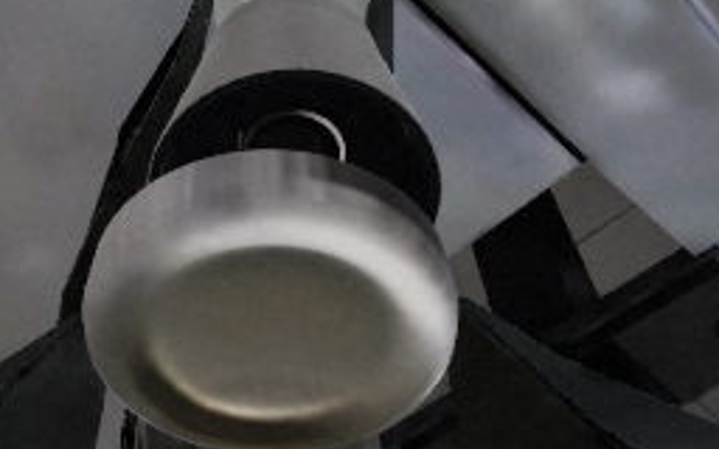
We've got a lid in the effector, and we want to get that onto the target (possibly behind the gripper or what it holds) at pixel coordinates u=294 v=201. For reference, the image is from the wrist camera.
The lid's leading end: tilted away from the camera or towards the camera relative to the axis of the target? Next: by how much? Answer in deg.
Towards, 1 degree
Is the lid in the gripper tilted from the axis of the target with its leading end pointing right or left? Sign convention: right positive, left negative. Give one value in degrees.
-1
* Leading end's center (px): (270, 298)
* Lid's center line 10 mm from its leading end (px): (270, 338)
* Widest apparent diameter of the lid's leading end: 358 px
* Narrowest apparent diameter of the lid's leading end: 259 px
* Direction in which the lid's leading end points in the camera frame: [0.00, -0.63, 0.78]
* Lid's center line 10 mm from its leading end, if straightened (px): (269, 337)
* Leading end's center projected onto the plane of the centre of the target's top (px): (272, 203)
